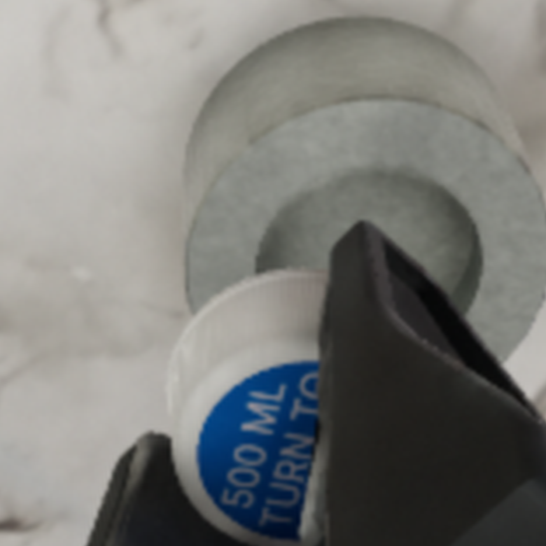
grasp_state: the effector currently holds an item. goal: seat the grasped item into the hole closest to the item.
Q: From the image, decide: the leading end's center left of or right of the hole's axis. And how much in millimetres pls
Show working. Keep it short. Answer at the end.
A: Leading end at (297, 382), hole at (368, 271)
Gap along the axis ≈ 40.8 mm
Pushed straight in, it lands at (279, 227)
Its miss has a component of 81.0 px left
Scale that way ≈ 7.17 px/mm
Offset = 81.0 / 7.17 = 11.3 mm
So: Left, 11.3 mm

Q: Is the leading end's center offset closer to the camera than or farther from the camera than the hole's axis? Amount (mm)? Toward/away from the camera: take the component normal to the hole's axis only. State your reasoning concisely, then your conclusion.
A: Leading end at (297, 382), hole at (368, 271)
Gap along the axis ≈ 40.8 mm
Pushed straight in, it lands at (279, 227)
Its miss has a component of 58.6 px closer to the camera
Scale that way ≈ 6.36 px/mm
Offset = 58.6 / 6.36 = 9.2 mm
So: Closer, 9.2 mm
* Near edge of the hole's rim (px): (353, 168)
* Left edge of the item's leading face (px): (169, 403)
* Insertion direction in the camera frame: [-0.01, -0.57, 0.82]
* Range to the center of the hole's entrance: 23.8 cm
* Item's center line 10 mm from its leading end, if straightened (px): (303, 428)
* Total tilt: 1°
